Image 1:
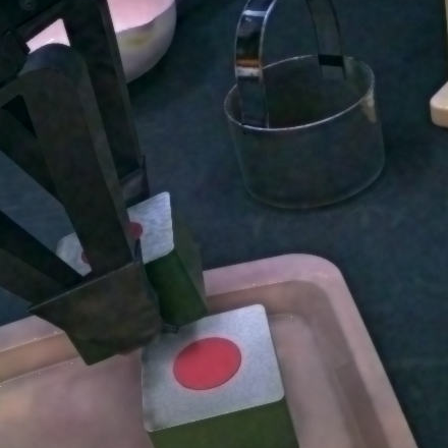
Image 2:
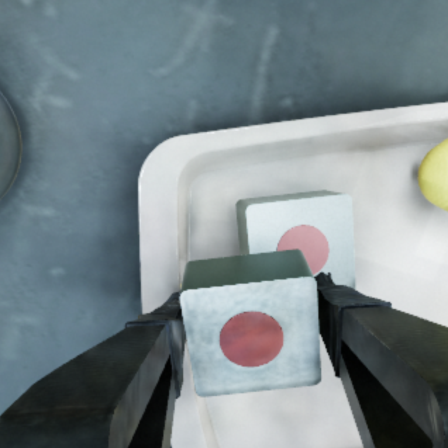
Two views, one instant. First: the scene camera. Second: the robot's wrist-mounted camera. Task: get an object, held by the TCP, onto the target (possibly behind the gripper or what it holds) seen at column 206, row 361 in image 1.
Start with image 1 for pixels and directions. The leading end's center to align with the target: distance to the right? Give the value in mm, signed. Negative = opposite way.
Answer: 9.9
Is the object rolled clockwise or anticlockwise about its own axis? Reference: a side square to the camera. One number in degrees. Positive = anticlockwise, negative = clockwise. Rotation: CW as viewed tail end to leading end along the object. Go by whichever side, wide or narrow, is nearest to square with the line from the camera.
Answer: -15
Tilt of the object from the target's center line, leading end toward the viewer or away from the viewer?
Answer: toward
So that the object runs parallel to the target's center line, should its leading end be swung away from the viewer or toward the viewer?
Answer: away
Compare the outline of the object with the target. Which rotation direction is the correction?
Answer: Clockwise
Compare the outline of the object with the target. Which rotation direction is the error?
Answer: Counterclockwise
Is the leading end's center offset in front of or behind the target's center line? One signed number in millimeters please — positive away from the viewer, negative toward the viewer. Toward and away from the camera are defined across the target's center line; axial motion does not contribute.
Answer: 23.3
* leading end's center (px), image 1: (146, 306)
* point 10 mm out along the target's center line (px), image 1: (197, 334)
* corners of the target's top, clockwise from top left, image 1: (138, 331), (263, 300), (285, 397), (142, 432)
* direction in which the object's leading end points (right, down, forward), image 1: [0.42, 0.79, 0.44]
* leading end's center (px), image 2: (248, 304)
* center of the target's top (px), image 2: (303, 251)
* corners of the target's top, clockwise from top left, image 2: (244, 204), (353, 192), (357, 295), (254, 309)
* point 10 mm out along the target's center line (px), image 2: (312, 257)
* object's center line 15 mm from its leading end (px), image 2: (251, 328)
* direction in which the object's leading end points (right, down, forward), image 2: [-0.02, -0.36, 0.93]
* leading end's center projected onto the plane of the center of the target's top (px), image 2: (245, 299)
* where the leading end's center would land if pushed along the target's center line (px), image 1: (152, 321)
